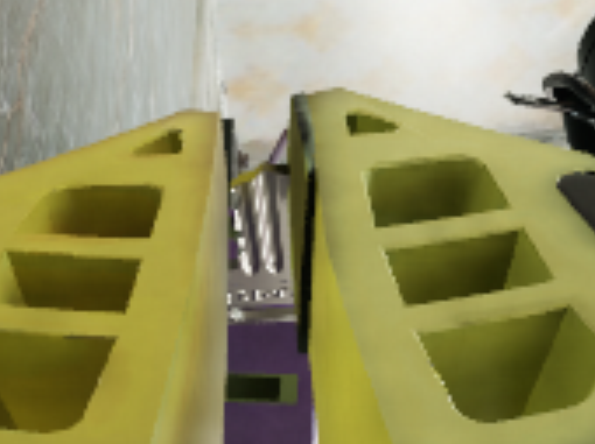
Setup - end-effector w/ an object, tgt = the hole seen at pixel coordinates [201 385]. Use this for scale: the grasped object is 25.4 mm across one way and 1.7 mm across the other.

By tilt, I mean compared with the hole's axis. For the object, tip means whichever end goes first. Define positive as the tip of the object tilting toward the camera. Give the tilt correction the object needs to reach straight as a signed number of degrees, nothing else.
12
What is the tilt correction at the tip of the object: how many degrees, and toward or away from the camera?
12° toward the camera
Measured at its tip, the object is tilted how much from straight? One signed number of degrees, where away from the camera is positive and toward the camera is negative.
+12°
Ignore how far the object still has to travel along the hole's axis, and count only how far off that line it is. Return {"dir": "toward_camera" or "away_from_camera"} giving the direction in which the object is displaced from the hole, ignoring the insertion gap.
{"dir": "toward_camera"}
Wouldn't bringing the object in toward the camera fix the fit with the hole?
No
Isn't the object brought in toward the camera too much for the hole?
Yes
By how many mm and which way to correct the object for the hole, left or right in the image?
14.8 mm left
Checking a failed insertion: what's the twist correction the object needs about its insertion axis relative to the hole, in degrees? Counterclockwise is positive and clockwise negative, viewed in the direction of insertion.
-6°
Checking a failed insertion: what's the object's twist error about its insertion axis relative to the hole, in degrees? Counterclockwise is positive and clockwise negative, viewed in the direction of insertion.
6°
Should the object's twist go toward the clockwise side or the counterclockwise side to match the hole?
clockwise
